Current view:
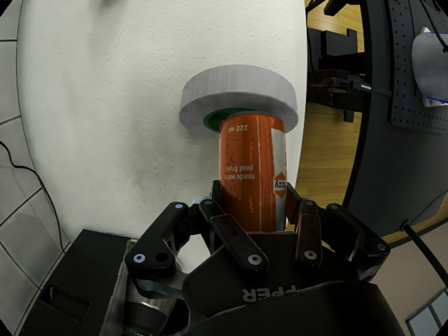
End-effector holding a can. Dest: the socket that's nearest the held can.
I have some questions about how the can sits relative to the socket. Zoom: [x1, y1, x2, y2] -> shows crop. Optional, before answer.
[150, 30, 400, 280]
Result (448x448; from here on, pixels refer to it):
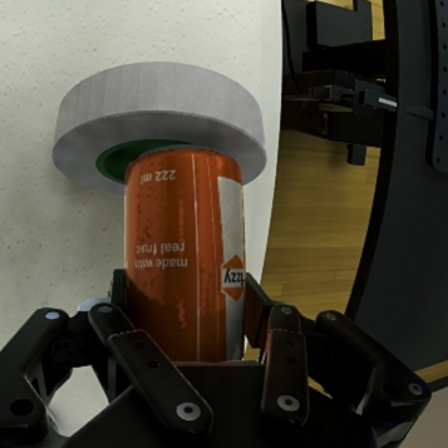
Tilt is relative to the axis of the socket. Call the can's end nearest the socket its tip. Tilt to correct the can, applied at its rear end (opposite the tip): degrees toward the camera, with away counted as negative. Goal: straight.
4°
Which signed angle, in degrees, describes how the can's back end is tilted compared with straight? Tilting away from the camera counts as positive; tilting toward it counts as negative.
+4°
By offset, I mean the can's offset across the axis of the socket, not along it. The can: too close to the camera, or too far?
Too close
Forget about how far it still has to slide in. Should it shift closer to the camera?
No
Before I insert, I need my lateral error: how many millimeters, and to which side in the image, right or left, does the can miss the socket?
12.5 mm, right
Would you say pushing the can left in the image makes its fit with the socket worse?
No
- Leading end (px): (182, 161)
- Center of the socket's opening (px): (159, 168)
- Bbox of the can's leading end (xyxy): [134, 143, 230, 175]
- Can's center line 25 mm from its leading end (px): (184, 210)
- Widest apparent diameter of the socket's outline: 112 px
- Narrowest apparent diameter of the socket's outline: 43 px
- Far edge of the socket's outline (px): (160, 186)
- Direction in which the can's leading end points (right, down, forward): [0.01, -1.00, 0.09]
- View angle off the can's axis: 70°
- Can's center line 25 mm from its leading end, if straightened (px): (182, 209)
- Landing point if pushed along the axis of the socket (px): (182, 152)
